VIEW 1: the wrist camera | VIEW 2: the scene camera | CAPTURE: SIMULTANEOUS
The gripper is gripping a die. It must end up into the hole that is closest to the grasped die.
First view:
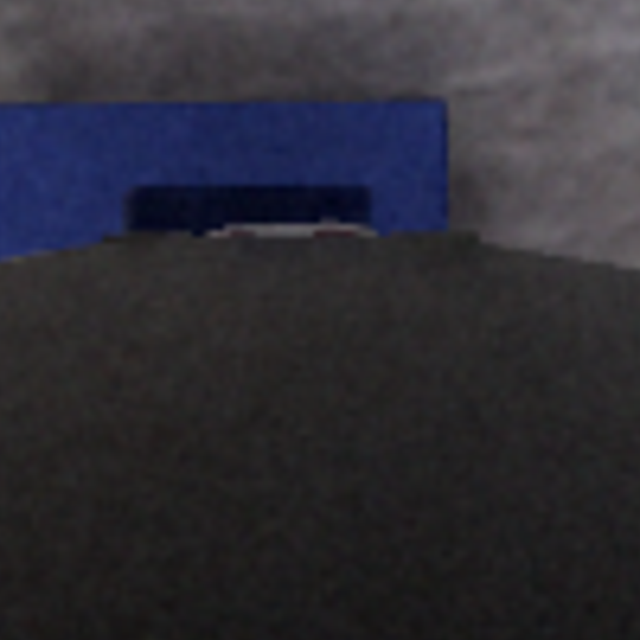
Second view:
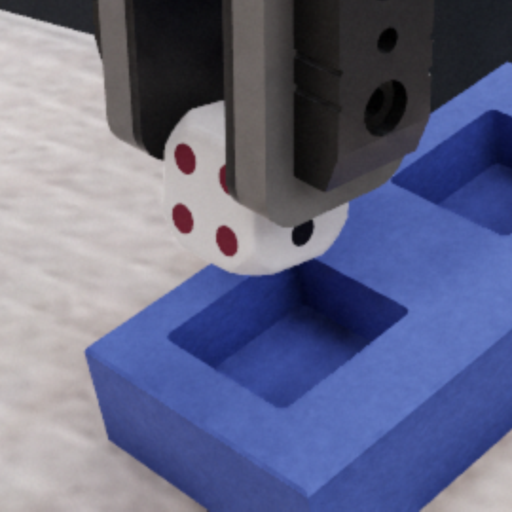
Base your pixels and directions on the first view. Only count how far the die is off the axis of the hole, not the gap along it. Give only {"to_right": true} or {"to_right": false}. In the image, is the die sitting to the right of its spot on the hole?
{"to_right": true}

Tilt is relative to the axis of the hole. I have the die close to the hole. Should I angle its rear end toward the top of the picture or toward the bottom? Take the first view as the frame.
Top

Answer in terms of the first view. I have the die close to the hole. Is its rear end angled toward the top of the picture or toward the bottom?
Bottom

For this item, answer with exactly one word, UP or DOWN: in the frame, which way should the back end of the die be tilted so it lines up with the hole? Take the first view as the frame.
UP

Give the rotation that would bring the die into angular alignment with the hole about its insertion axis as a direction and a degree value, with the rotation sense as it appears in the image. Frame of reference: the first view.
clockwise 2 deg
